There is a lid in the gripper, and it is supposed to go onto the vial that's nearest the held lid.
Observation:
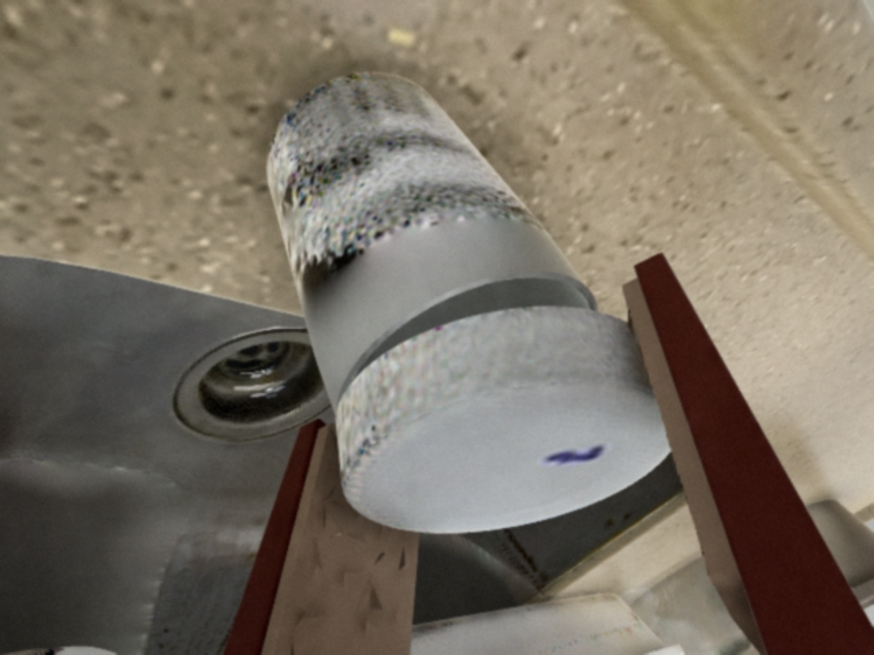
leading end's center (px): (497,403)
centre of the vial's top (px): (473,375)
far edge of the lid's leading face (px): (526,462)
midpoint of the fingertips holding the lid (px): (506,410)
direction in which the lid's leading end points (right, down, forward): [-0.15, -0.80, 0.58]
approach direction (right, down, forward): [-0.37, -0.74, 0.56]
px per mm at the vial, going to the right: 7.3
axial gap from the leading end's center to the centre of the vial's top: 5.4 mm
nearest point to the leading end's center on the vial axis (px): (490,407)
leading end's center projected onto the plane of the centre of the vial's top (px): (480,372)
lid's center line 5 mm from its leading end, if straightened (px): (514,434)
